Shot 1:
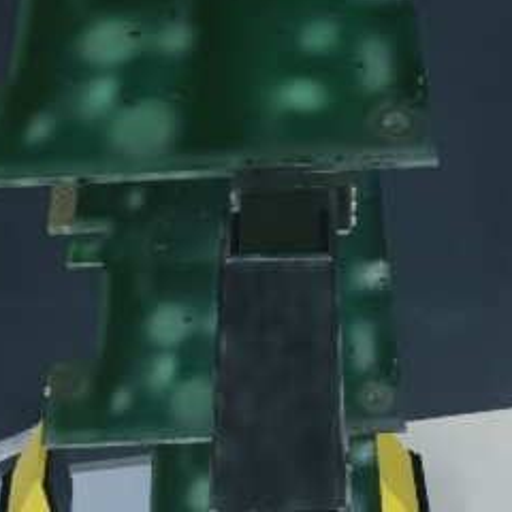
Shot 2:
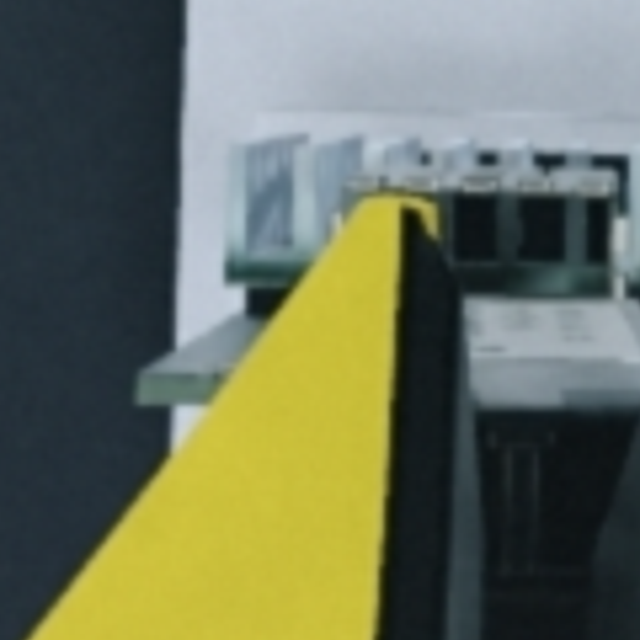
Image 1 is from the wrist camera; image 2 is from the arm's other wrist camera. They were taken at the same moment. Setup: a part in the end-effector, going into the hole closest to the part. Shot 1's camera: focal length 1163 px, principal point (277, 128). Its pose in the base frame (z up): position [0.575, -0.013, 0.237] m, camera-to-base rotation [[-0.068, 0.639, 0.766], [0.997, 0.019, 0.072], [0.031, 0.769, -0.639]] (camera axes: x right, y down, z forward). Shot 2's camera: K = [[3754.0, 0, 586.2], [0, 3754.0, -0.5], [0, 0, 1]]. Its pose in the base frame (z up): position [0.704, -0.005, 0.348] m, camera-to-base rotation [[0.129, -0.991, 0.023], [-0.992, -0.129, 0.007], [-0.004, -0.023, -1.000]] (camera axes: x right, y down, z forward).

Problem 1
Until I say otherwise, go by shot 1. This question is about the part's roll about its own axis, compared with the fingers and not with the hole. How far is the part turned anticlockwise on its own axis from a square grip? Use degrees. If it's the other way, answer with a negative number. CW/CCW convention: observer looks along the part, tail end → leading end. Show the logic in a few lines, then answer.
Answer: Across its leading end, its midline runs from (223, 207) to (336, 204)
Square in the fingers, that would run from (223, 204) to (336, 207)
So it's rolled about 5° anticlockwise
Final answer: 5
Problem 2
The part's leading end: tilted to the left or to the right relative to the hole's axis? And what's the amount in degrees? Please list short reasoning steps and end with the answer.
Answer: Leading end at (280, 205)
30 mm back along its center line: (279, 437)
If it were straight, that would be at (289, 439)
The difference has a component of 10.2 px to the left
At about 9.59 px/mm, that's 10.2 / 9.59 = 1.1 mm
Its tail end leans asin(1.1 / 30) = 2° that way, so its leading end points to the right
Final answer: right, 2 degrees
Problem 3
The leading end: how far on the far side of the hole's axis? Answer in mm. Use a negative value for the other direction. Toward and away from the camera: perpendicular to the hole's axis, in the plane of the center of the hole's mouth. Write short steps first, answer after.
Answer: Leading end at (280, 205), hole at (294, 210)
Gap along the axis ≈ 2.4 mm
Pushed straight in, it lands at (279, 189)
Its miss has a component of 21.6 px nearer to the camera
Scale that way ≈ 4.77 px/mm
Offset = 21.6 / 4.77 = 4.5 mm
Final answer: -4.5
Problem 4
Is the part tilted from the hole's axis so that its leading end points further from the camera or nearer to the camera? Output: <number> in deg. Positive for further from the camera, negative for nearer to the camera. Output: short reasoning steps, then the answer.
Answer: Leading end at (280, 205)
30 mm back along its center line: (279, 437)
If it were straight, that would be at (289, 439)
The difference has a component of 1.7 px nearer to the camera
At about 4.16 px/mm, that's 1.7 / 4.16 = 0.4 mm
Its tail end leans asin(0.4 / 30) = 1° that way, so its leading end points further from the camera
Final answer: 1
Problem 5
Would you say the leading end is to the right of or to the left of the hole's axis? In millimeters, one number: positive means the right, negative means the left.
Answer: -1.7
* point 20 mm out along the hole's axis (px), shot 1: (301, 353)
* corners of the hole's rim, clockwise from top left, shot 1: (235, 190), (350, 184), (350, 230), (241, 235)
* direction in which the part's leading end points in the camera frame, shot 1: [0.00, -0.76, 0.65]
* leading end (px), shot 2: (505, 378)
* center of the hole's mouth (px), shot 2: (476, 286)
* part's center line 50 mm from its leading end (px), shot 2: (518, 499)
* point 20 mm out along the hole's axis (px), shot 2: (462, 309)
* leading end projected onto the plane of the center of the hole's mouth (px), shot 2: (507, 374)
